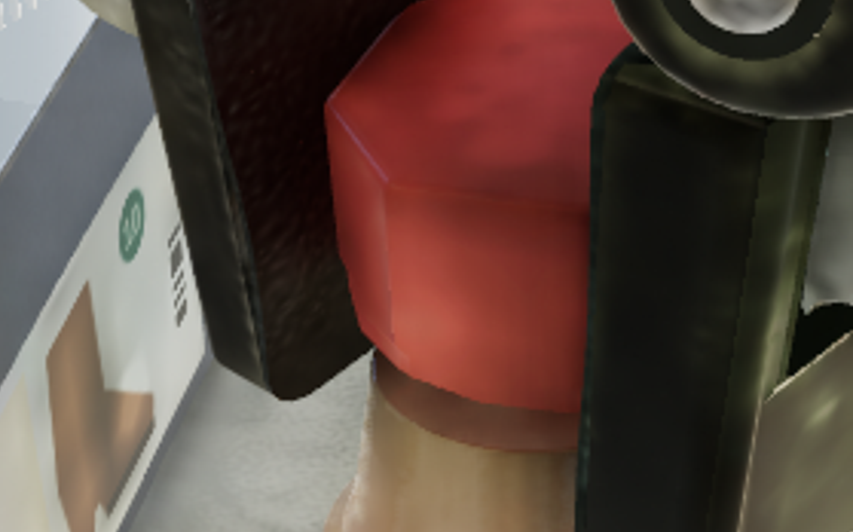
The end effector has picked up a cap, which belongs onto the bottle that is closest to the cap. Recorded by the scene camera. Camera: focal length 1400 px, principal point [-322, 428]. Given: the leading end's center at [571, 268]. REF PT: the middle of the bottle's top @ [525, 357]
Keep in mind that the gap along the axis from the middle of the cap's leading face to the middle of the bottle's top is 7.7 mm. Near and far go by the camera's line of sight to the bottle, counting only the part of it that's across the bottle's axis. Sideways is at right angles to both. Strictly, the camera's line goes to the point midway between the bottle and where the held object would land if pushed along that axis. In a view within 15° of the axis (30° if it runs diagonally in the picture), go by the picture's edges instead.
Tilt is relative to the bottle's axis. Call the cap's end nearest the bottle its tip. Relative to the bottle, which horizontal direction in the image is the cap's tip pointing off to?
Right
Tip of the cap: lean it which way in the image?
Left
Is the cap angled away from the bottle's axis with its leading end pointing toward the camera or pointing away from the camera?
Away
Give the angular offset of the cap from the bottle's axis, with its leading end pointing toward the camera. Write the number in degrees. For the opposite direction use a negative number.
-4
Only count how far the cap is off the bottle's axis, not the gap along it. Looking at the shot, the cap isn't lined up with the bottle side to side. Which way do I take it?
Left
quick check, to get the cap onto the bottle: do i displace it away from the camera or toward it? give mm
away from the camera, 0.6 mm
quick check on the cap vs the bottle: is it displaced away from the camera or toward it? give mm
toward the camera, 0.6 mm
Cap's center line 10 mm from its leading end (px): [575, 135]
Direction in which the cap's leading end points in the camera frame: [0.38, 0.68, 0.63]
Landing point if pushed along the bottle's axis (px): [564, 364]
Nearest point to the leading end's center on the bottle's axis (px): [530, 262]
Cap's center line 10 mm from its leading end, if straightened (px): [581, 127]
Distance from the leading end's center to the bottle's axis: 2.2 mm
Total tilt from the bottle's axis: 5 degrees
